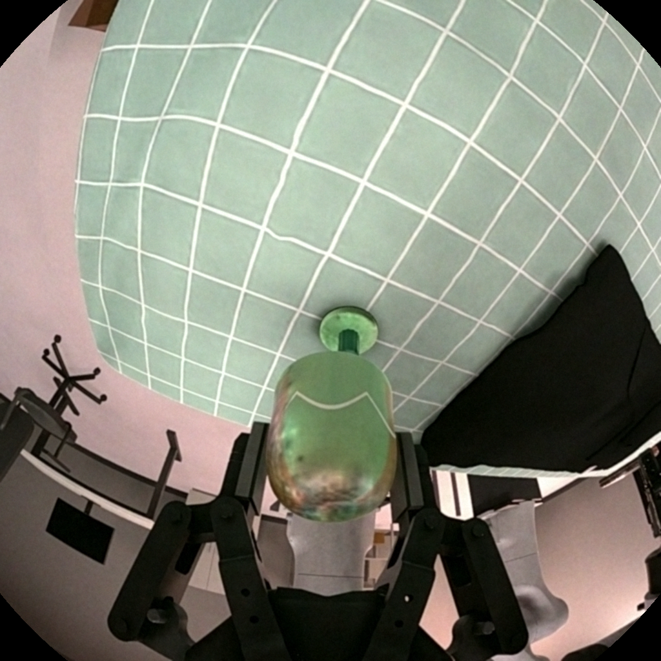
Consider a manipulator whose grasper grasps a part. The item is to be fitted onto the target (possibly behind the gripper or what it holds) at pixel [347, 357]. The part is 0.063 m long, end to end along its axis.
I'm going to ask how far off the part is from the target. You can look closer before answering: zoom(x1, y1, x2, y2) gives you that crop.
zoom(220, 320, 430, 530)
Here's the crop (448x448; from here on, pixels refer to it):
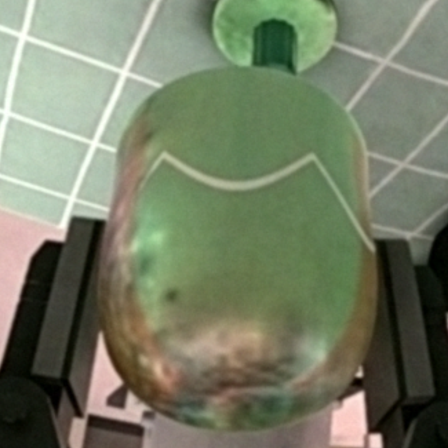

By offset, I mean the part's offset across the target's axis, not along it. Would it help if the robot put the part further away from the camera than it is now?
Yes

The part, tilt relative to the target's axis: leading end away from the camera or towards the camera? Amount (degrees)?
13 deg away

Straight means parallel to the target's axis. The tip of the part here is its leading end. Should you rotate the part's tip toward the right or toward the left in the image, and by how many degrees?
Toward the right, 2°

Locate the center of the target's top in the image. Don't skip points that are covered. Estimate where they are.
[273, 79]

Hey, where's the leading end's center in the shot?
[241, 171]

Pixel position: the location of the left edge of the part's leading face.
[116, 165]

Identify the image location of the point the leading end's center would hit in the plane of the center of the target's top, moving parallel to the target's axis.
[248, 67]

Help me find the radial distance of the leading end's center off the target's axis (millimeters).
8.3
